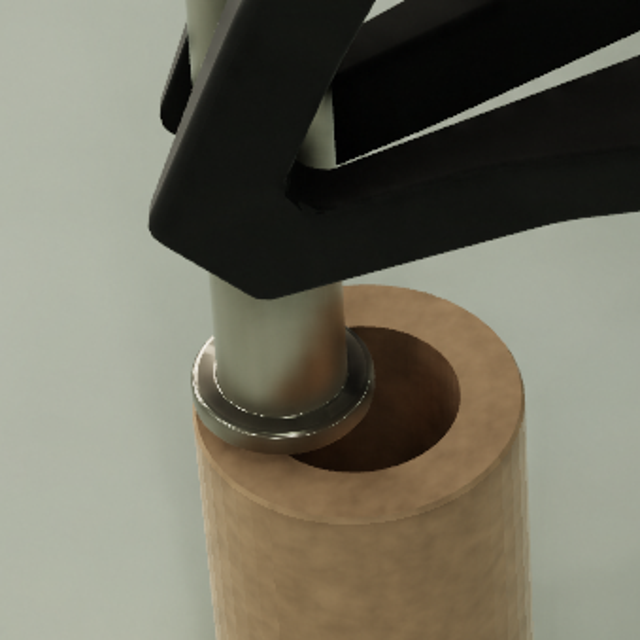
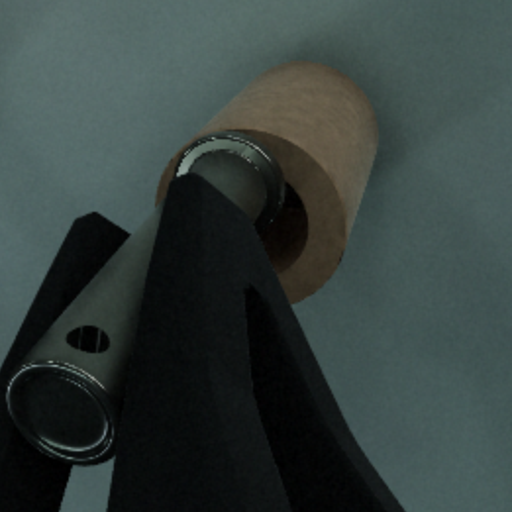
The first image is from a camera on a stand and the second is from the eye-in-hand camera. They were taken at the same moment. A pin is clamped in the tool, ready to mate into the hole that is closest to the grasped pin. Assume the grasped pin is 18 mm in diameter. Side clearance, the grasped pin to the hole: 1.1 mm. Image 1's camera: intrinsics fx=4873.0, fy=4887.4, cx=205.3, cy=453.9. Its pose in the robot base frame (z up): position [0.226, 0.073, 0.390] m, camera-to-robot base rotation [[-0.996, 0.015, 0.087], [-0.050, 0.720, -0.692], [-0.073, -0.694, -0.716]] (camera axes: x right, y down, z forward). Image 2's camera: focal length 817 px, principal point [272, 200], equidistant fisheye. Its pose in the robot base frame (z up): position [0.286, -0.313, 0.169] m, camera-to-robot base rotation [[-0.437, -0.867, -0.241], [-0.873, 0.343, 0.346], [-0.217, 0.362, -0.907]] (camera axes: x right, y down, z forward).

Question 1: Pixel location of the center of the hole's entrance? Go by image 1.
[358, 398]
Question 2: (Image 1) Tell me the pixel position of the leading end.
[283, 391]
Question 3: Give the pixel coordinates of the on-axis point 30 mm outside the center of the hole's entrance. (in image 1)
[341, 172]
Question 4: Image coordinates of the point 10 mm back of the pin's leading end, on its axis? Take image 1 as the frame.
[278, 319]
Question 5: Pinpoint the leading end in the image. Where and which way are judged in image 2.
[231, 183]
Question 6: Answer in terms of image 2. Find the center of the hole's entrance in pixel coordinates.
[247, 223]
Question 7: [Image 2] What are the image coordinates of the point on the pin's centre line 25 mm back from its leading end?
[182, 249]
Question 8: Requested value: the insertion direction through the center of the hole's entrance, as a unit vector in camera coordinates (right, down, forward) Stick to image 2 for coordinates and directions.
[0.22, -0.36, 0.91]
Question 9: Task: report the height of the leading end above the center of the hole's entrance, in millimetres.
0.3 mm
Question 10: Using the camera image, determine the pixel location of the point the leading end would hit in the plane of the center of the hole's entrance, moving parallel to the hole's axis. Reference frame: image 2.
[231, 182]
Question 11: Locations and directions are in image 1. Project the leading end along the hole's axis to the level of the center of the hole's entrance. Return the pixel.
[283, 394]
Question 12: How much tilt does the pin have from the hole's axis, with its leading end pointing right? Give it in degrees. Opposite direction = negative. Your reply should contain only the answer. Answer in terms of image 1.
-1
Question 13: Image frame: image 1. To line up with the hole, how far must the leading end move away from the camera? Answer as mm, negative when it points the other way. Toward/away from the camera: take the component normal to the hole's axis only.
-1.4
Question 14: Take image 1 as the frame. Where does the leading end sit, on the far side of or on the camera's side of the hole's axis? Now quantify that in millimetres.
Far side, 1.4 mm
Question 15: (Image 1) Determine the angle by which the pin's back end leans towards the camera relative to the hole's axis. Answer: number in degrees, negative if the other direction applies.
0
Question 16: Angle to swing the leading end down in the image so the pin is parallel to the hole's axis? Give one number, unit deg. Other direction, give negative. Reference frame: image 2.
+1
